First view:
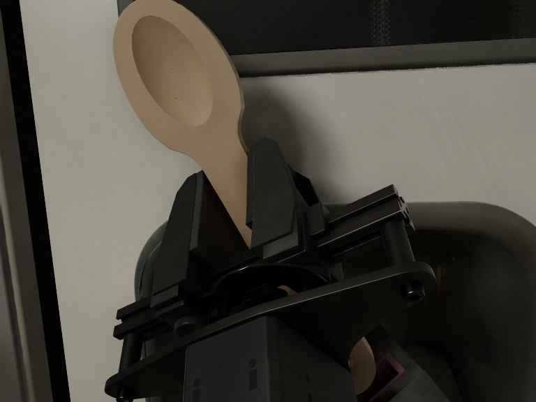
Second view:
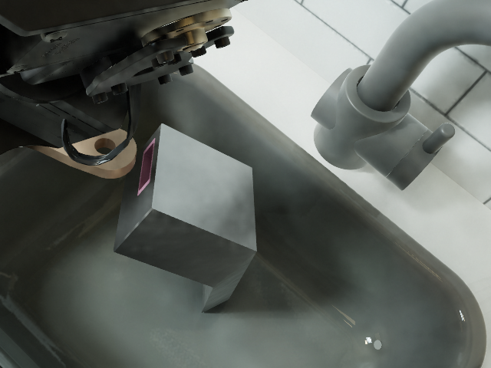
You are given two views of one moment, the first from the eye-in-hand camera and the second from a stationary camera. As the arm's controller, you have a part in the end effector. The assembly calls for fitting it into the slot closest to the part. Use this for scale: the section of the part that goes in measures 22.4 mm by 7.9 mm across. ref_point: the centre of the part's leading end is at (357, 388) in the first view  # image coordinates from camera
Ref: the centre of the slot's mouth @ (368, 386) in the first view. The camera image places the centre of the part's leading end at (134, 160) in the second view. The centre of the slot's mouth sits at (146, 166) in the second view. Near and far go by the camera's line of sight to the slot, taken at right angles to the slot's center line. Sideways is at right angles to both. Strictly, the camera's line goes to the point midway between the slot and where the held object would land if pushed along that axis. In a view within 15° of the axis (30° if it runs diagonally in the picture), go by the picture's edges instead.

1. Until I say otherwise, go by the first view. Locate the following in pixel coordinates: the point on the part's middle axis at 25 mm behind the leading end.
(325, 332)
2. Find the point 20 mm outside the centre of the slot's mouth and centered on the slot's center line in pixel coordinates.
(342, 359)
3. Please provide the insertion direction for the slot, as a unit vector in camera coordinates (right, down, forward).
[0.56, 0.67, 0.49]
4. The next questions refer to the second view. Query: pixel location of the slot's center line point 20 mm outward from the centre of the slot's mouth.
(105, 147)
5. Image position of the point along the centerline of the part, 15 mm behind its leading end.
(101, 149)
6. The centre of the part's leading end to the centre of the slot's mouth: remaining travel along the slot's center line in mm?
7.1 mm
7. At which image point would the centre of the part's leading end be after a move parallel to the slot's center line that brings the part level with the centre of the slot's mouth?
(149, 166)
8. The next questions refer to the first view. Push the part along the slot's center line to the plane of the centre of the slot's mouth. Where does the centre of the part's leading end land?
(366, 397)
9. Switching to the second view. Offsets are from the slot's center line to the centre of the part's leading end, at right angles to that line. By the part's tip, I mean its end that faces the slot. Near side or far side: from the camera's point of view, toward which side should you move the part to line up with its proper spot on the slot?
Far side
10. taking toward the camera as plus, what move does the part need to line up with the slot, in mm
-4.4 mm
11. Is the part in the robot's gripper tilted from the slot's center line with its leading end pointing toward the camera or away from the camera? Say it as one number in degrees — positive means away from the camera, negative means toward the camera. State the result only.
-21
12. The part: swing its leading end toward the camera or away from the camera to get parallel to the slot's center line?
away
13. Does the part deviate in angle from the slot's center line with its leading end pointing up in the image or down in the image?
up
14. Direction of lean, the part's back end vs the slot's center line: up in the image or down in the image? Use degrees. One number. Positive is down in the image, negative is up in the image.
7
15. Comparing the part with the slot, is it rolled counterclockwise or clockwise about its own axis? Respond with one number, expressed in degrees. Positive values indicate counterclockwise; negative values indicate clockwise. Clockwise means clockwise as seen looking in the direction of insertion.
-16
